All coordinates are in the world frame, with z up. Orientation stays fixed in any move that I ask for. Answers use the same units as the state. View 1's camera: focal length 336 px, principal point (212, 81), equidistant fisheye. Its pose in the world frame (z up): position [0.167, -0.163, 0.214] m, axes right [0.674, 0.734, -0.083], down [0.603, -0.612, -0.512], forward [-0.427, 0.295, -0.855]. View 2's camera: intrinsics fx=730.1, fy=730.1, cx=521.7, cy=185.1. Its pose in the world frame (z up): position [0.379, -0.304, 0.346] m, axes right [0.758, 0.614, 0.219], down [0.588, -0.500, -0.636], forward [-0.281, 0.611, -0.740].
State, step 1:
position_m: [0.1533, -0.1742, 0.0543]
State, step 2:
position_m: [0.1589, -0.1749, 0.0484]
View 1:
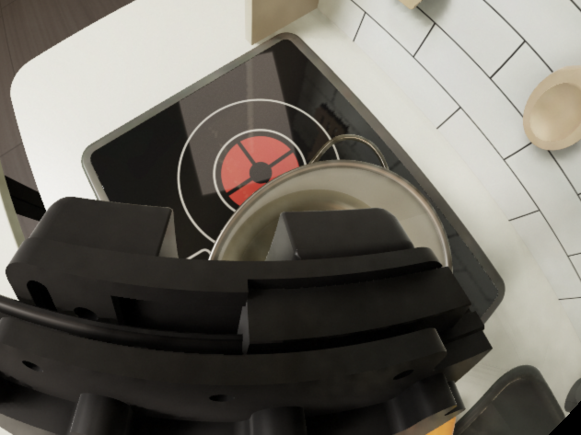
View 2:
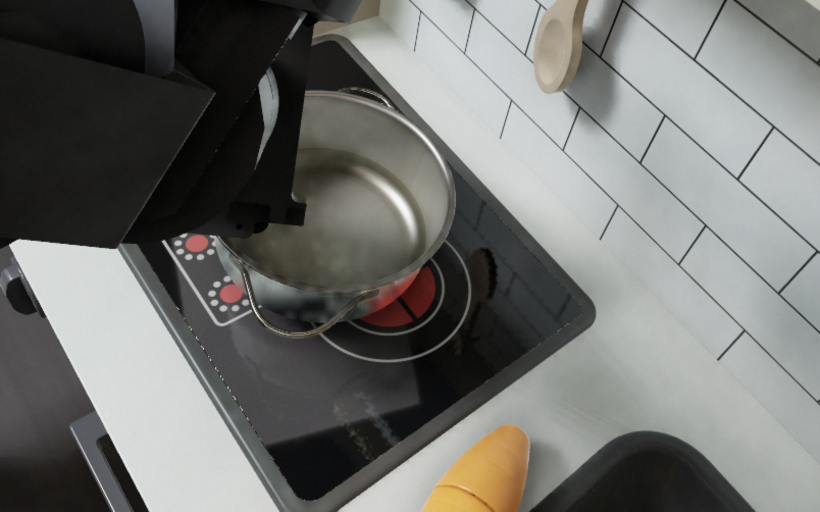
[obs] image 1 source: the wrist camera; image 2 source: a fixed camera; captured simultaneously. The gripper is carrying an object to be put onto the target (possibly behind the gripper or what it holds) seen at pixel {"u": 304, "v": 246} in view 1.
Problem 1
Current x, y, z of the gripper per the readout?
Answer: [0.1589, -0.1749, 0.0484]

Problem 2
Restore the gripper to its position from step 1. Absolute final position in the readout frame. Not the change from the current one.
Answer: [0.1533, -0.1742, 0.0543]

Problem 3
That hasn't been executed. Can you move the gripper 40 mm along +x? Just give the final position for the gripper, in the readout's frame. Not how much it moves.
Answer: [0.1989, -0.1749, 0.0484]

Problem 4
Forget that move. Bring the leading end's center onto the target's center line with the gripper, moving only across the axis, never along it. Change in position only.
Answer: [-0.0165, 0.0142, 0.0000]
